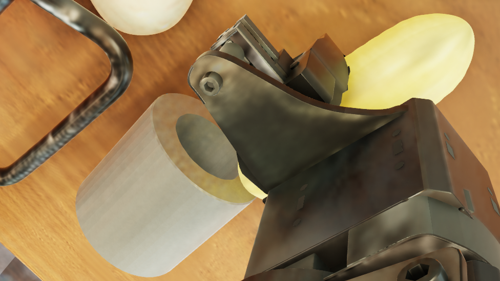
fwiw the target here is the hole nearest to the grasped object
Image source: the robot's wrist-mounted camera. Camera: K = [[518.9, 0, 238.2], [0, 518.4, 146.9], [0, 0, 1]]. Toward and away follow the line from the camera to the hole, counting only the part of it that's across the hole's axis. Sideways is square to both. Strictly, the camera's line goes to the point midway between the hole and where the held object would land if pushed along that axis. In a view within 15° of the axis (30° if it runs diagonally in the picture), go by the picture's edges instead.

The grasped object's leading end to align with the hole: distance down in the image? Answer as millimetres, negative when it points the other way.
-20.4
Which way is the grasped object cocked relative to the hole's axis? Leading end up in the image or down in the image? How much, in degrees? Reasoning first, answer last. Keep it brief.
Leading end at (246, 184)
50 mm back along its center line: (352, 108)
If it were straight, that would be at (344, 98)
The difference has a component of 12.1 px down in the image
At about 3.0 px/mm, that's 12.1 / 3.0 = 4.0 mm
Its back end leans asin(4.0 / 50) = 5° that way, so its leading end points up in the image
Answer: up, 5°
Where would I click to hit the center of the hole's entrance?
(209, 145)
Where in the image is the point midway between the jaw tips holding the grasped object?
(343, 98)
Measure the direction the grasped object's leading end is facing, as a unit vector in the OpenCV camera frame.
[-0.70, 0.54, 0.47]
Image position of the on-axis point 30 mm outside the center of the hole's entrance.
(262, 94)
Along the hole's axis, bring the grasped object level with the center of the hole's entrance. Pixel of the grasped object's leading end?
(243, 186)
